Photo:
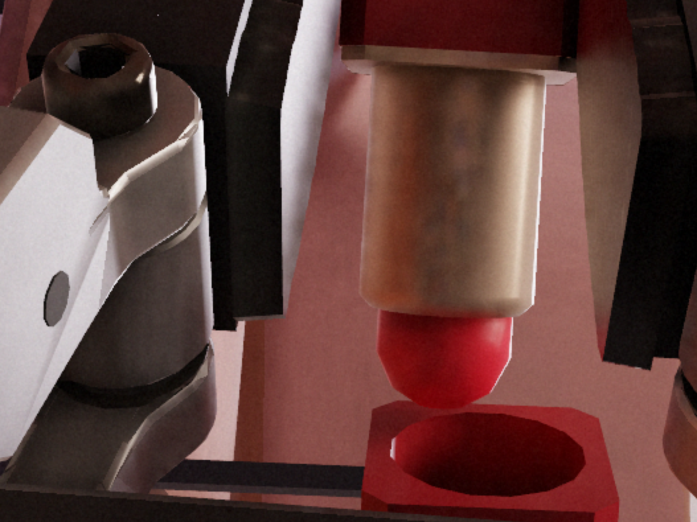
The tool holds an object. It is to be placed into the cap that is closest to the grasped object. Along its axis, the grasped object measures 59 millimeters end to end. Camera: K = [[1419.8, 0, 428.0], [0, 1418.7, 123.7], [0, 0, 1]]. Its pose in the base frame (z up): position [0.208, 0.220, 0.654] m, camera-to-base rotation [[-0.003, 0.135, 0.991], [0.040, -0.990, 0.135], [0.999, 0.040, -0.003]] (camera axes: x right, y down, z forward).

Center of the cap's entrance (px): (487, 451)
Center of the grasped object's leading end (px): (440, 405)
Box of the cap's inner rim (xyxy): [390, 412, 585, 496]
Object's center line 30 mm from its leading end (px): (459, 67)
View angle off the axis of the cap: 65 degrees
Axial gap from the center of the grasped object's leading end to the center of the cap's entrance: 2 mm
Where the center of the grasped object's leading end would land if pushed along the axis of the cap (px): (439, 425)
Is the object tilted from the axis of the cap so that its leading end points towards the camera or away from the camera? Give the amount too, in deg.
Towards, 14 degrees
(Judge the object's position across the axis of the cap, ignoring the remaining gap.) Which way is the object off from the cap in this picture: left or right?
left
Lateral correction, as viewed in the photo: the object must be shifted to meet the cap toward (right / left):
Right
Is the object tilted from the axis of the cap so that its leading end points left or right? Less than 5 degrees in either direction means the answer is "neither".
neither
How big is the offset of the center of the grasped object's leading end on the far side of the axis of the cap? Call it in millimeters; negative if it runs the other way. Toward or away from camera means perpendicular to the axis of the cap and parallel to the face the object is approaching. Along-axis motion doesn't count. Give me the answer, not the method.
+5
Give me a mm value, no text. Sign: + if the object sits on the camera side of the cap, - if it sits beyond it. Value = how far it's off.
-5
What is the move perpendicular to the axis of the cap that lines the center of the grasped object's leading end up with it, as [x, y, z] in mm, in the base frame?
[-4.7, -1.7, 4.2]
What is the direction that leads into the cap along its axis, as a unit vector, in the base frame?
[0.33, -0.94, 0.00]
